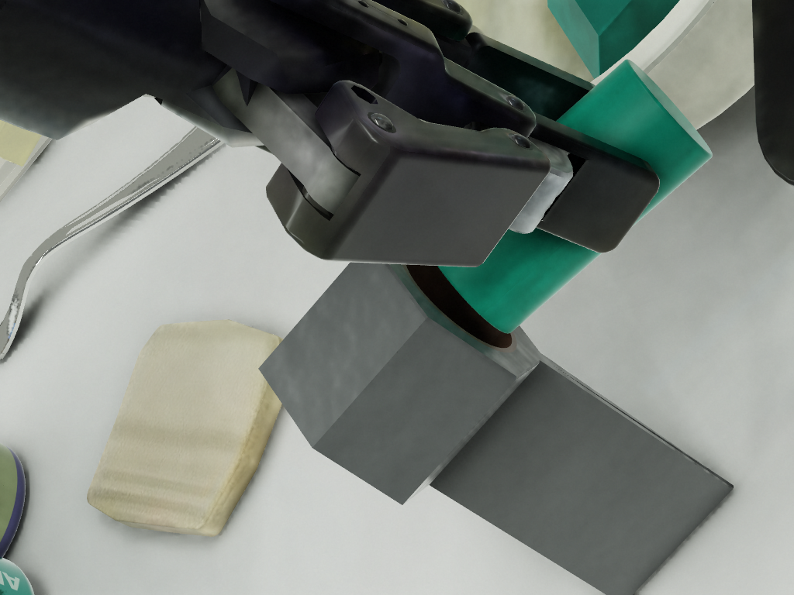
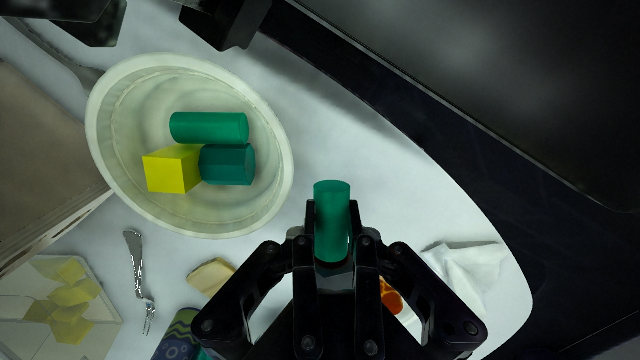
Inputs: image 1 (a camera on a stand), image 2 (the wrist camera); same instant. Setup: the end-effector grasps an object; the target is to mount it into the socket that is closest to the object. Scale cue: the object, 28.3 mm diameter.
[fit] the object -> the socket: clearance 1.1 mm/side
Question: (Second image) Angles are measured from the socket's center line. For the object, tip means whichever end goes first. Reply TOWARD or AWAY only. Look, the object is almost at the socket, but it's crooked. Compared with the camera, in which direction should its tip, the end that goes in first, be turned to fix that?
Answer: AWAY

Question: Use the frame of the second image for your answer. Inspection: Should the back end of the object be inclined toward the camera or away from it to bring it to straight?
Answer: The back end should be inclined 9° toward the camera.

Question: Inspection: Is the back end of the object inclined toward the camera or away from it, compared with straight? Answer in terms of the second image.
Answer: The back end is inclined 9° away from the camera.

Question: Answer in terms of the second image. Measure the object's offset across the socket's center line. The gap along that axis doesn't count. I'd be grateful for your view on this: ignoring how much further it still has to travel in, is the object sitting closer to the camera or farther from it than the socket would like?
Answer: closer

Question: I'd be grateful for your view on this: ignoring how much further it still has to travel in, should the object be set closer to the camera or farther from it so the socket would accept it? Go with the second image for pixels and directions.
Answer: farther
